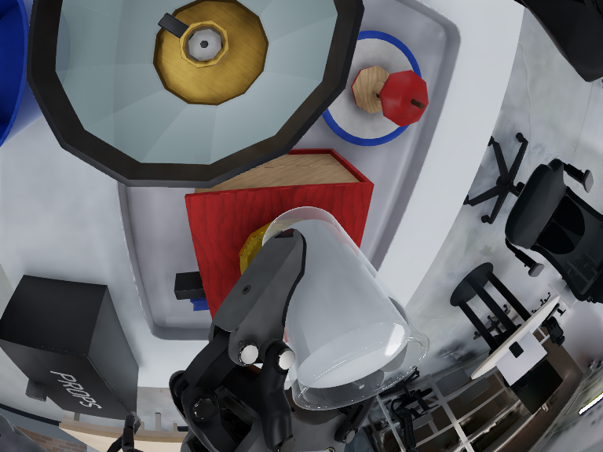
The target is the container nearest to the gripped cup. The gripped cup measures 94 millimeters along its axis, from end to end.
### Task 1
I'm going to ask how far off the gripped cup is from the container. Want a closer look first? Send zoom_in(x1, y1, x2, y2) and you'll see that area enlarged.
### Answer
zoom_in(170, 80, 490, 400)
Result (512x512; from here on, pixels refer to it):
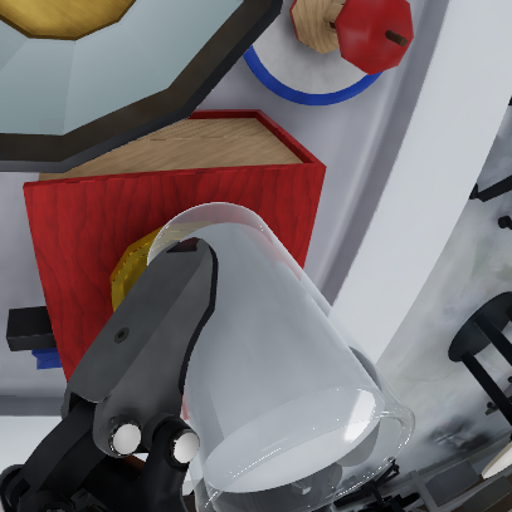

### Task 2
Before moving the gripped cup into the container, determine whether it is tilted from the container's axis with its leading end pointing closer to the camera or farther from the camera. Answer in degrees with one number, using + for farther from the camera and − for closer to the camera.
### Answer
1.3

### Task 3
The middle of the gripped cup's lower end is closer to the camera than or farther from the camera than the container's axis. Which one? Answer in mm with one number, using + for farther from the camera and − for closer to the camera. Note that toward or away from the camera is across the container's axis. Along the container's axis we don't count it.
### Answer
-18.6

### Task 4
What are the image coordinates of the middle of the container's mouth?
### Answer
(186, 291)

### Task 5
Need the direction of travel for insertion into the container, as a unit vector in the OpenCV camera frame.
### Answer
[-0.27, -0.55, 0.79]

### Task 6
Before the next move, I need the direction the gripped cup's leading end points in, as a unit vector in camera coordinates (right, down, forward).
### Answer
[-0.26, -0.53, 0.80]

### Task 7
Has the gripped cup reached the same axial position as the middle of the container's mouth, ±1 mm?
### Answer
No

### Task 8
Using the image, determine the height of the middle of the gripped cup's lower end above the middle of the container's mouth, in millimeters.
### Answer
5.8

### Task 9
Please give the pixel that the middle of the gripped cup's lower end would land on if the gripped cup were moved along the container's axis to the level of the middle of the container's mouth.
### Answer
(205, 247)

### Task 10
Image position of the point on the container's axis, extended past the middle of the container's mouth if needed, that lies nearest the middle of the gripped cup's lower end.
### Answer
(189, 300)

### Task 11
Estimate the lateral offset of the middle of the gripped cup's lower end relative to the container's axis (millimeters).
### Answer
23.1
